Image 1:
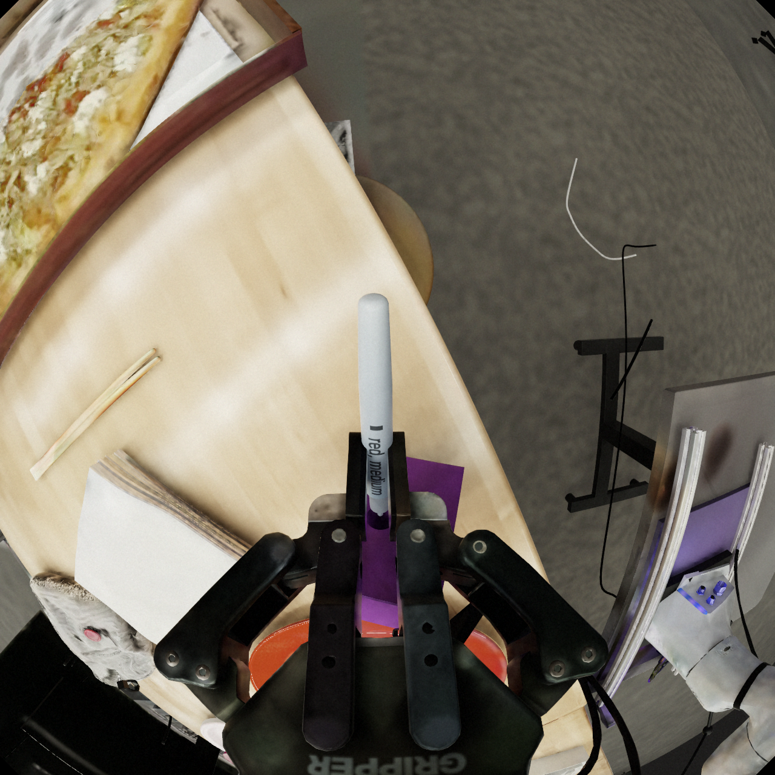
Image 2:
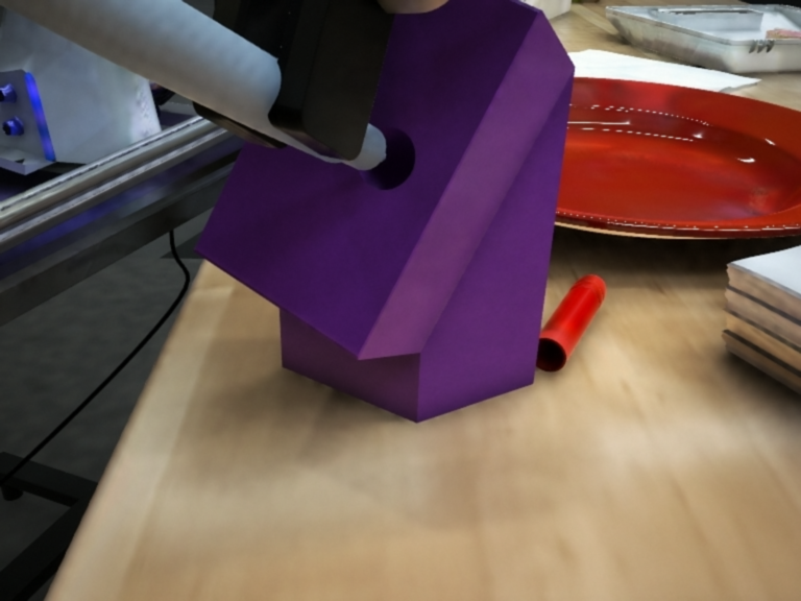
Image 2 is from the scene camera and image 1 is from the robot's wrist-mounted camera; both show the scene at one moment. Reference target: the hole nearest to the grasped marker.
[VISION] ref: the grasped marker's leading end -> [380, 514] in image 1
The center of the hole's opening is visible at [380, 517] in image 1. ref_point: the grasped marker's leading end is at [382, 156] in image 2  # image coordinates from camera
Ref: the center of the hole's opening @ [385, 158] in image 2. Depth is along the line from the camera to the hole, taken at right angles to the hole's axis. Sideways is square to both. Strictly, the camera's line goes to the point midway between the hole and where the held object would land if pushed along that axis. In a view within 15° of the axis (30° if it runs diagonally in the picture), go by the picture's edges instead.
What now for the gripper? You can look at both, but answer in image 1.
It's lined up and straight, so slide it straight in.
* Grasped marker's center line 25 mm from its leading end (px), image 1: [379, 484]
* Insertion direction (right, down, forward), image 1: [-0.01, 0.79, 0.62]
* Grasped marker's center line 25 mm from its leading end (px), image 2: [330, 129]
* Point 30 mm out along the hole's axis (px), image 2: [321, 128]
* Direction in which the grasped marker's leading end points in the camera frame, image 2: [0.36, 0.03, 0.93]
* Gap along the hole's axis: 2.3 mm
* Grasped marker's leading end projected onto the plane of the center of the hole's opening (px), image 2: [386, 158]
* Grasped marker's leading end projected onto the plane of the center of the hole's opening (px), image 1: [380, 517]

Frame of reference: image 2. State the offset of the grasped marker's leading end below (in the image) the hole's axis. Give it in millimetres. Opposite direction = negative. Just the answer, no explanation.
0.1

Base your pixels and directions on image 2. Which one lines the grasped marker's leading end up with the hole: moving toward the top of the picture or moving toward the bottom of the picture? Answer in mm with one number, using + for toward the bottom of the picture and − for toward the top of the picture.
-0.1
